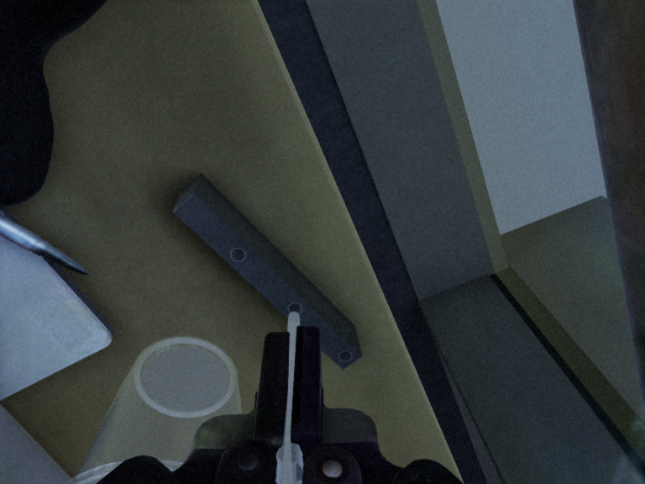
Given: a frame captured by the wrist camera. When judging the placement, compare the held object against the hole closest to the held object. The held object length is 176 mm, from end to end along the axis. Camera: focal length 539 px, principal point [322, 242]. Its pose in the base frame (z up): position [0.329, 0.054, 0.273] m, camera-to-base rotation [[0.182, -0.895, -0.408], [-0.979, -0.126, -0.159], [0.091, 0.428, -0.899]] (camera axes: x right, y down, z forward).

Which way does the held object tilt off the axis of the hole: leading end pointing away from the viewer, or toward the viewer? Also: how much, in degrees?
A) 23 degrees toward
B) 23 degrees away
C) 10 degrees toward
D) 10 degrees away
B
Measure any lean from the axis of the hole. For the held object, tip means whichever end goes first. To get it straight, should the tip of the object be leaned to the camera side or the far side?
Lean it 23° to the camera side.
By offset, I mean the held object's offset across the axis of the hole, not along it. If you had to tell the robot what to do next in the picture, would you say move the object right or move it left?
I'd say move it right.
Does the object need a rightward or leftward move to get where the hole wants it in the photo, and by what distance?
Rightward, 1 mm
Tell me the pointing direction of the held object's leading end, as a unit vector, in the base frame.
[-0.38, -0.11, -0.92]
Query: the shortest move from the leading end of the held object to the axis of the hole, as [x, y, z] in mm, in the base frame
[3.8, 0.0, 0.0]
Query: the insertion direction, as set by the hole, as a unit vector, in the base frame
[0.00, 0.00, -1.00]
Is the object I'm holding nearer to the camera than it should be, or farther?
It's farther than it should be.
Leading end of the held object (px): [294, 317]
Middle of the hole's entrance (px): [294, 308]
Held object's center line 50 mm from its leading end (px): [293, 337]
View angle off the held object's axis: 10 degrees
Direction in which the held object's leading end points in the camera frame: [-0.05, -0.04, 1.00]
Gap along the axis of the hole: 2 mm
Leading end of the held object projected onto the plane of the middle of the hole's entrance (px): [293, 314]
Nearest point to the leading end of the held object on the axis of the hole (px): [295, 310]
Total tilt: 23 degrees
